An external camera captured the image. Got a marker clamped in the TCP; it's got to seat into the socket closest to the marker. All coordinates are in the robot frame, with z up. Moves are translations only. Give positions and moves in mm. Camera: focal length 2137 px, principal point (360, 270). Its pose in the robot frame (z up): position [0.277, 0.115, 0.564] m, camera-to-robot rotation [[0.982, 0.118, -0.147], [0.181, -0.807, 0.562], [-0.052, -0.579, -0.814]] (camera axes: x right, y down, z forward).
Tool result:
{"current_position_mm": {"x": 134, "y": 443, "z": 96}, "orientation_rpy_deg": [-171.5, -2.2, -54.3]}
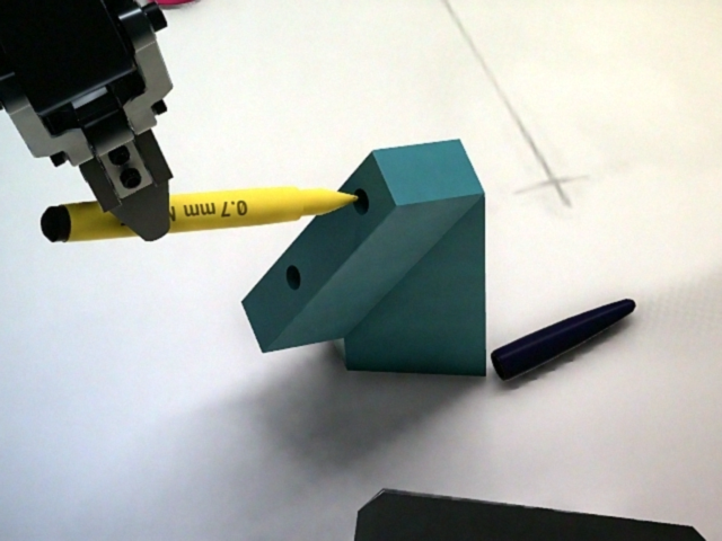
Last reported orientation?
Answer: [-171.5, -2.2, -54.3]
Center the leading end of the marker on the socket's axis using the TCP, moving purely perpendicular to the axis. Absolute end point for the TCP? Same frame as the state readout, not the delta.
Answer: {"x": 134, "y": 442, "z": 95}
